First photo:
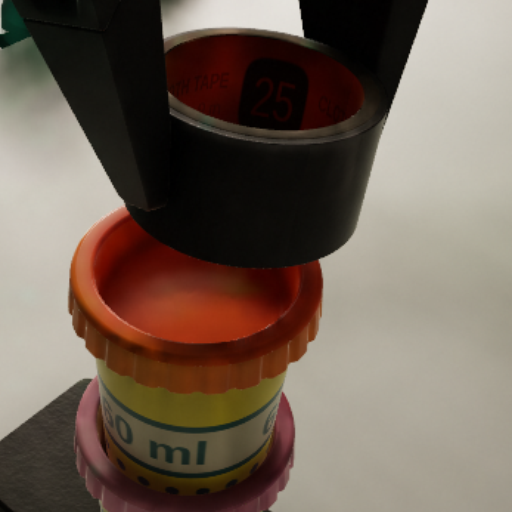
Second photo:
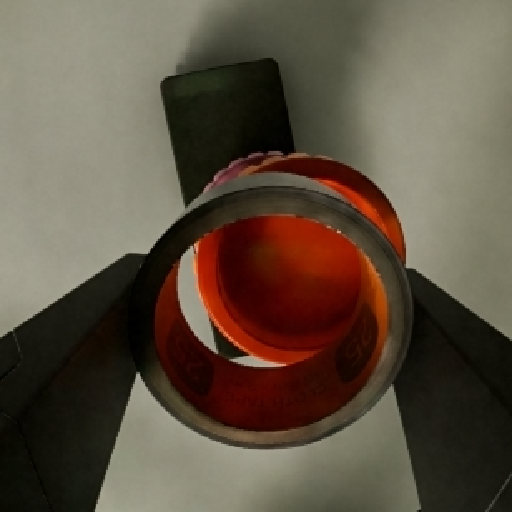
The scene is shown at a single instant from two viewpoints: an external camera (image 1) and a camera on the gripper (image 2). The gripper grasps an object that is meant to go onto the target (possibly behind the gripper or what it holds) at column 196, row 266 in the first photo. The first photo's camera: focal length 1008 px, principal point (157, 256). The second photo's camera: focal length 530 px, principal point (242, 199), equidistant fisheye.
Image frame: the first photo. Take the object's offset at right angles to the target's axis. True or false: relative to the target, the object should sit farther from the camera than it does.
False

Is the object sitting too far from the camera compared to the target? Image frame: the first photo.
Yes

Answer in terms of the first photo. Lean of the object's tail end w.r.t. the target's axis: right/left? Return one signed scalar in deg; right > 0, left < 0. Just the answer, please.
4

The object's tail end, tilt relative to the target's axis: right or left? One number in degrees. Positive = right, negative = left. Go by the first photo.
4

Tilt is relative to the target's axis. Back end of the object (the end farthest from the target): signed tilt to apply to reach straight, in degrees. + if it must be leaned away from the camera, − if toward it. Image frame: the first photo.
-6°

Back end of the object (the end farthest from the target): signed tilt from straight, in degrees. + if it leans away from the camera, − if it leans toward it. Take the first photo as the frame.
6°
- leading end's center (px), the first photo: (239, 198)
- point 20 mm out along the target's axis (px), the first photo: (201, 184)
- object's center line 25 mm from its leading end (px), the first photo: (259, 81)
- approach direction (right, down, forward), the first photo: [-0.02, 0.75, 0.66]
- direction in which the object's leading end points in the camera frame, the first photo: [-0.10, 0.81, 0.58]
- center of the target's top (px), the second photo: (306, 266)
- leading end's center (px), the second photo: (269, 284)
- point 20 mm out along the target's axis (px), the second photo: (329, 290)
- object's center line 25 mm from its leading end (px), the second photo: (274, 330)
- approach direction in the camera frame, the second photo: [-0.10, -0.10, 0.99]
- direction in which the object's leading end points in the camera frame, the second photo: [0.02, -0.14, 0.99]
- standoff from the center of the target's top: 12 mm
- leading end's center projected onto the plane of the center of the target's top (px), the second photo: (261, 271)
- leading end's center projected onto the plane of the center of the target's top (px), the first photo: (235, 244)
